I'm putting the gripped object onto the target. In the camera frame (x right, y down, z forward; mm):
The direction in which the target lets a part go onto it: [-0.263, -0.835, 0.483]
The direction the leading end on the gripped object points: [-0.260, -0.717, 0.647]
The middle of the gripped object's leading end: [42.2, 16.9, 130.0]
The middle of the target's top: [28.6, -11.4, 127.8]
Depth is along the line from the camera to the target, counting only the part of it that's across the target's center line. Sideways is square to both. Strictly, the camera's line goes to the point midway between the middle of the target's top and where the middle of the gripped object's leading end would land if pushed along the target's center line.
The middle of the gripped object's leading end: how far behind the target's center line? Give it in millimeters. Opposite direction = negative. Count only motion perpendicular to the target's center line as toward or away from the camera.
17.6

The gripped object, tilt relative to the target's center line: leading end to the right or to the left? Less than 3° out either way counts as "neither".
left

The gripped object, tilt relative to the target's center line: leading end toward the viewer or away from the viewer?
away
